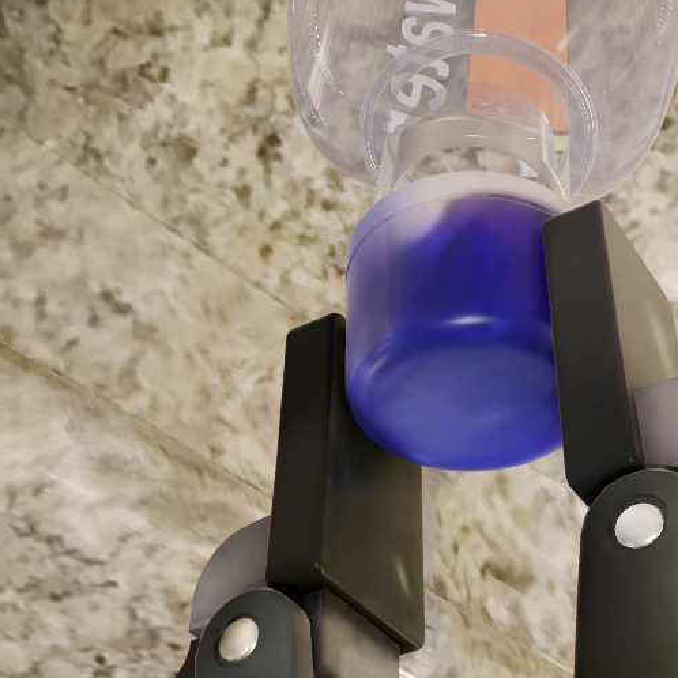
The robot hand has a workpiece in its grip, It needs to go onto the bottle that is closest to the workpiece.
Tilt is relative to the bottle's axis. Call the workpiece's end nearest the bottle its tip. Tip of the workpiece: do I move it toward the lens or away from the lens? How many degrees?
Away from the lens, 9°
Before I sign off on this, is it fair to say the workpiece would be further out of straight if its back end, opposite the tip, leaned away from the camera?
Yes
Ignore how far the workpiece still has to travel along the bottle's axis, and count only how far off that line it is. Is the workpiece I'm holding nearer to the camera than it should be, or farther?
It's farther than it should be.
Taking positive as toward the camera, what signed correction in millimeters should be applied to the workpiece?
+2.9 mm
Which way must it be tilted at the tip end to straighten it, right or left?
right
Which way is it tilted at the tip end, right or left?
left
